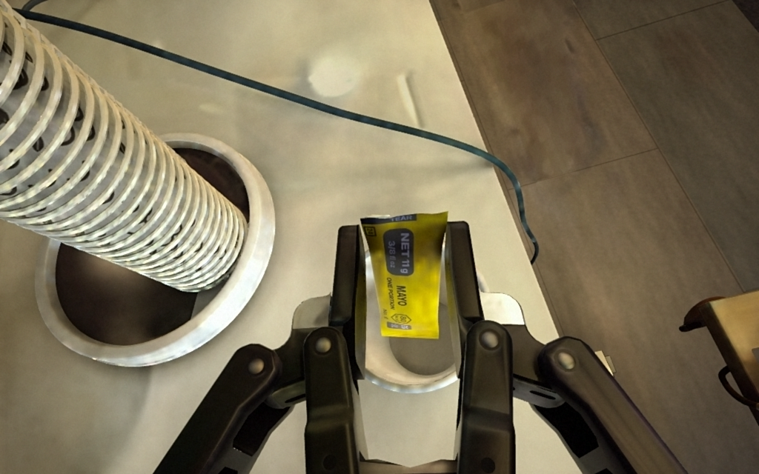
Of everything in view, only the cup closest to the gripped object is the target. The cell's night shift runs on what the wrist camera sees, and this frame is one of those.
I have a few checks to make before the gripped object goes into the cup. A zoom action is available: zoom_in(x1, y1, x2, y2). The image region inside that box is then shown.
zoom_in(260, 64, 670, 474)
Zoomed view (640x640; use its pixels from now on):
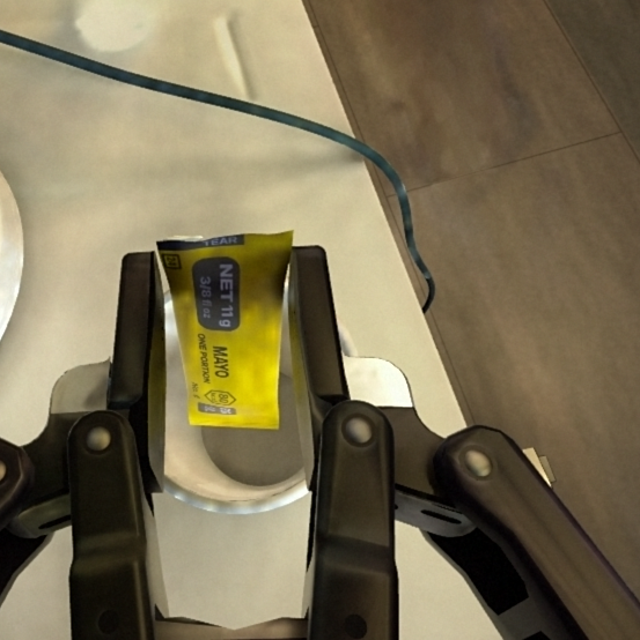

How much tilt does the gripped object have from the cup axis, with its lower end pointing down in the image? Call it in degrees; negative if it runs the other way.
15

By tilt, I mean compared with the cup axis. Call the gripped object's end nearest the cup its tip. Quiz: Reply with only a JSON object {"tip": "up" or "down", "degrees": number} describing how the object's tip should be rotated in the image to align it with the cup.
{"tip": "up", "degrees": 15}

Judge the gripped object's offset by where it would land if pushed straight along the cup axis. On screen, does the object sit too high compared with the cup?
No

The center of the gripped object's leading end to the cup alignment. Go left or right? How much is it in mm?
0.6 mm left

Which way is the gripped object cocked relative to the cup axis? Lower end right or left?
Left
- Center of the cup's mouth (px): (234, 381)
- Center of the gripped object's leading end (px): (233, 426)
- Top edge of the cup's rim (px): (231, 274)
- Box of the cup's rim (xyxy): [124, 274, 352, 502]
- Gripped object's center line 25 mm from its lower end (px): (232, 392)

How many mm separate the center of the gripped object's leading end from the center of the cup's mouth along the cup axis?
Unclear when looking along the axis: probably 2 to 27 mm. A look from the side would settle it.
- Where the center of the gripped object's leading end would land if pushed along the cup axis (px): (237, 431)
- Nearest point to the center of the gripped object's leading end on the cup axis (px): (230, 373)
